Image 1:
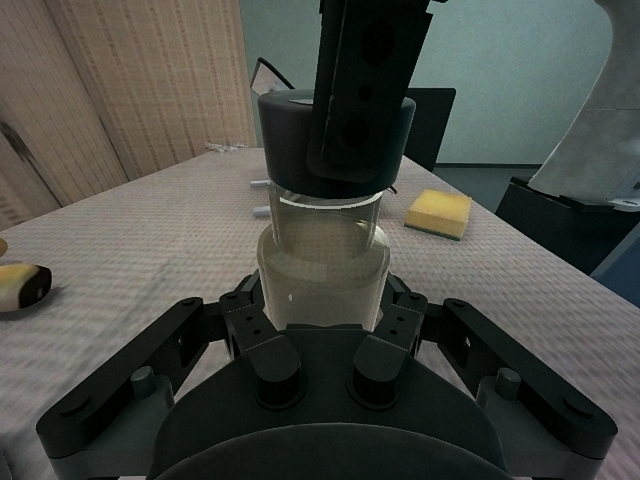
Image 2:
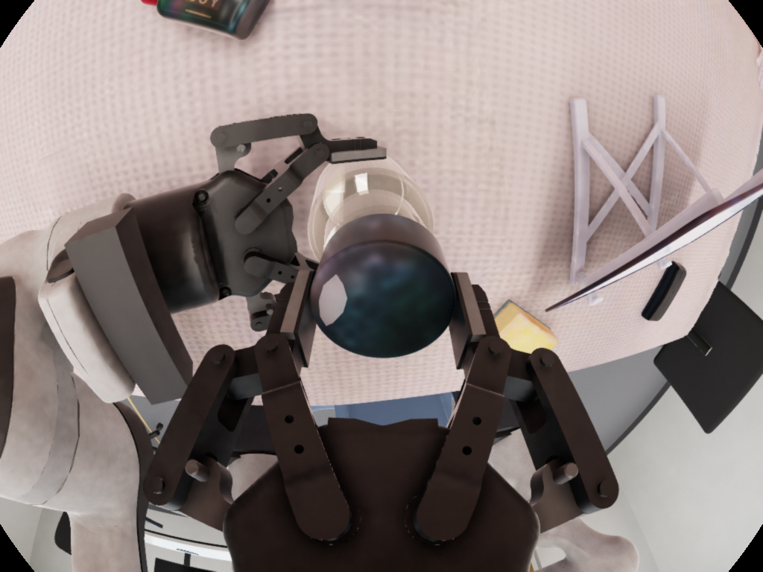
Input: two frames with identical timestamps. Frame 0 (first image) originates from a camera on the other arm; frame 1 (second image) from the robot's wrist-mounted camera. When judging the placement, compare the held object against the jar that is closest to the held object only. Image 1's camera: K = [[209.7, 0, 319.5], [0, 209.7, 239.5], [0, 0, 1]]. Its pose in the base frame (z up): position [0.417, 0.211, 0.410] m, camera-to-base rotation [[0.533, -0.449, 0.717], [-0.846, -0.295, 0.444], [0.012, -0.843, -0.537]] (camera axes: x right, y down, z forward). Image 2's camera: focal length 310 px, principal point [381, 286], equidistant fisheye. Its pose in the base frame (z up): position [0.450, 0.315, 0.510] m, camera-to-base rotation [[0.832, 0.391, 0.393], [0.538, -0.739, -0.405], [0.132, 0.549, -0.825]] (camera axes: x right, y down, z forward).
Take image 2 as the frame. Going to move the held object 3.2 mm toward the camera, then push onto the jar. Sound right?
No. Tilt the held object's tail end 8° right, pivoting on its leading end. Then make that move, and push it straight on.
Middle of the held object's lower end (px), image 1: [331, 168]
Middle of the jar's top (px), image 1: [324, 185]
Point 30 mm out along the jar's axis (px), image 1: [326, 114]
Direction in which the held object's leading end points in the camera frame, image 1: [-0.02, 0.76, 0.65]
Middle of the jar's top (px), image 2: [379, 258]
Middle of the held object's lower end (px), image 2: [383, 272]
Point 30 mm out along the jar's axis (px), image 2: [388, 293]
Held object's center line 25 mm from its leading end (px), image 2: [382, 304]
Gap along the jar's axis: 8.3 mm
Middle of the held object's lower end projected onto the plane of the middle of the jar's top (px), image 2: [381, 263]
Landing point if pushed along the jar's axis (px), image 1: [331, 185]
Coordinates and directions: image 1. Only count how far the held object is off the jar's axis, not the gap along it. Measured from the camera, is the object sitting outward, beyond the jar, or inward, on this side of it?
Outward
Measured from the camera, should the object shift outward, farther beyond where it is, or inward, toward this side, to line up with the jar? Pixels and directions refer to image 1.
Inward
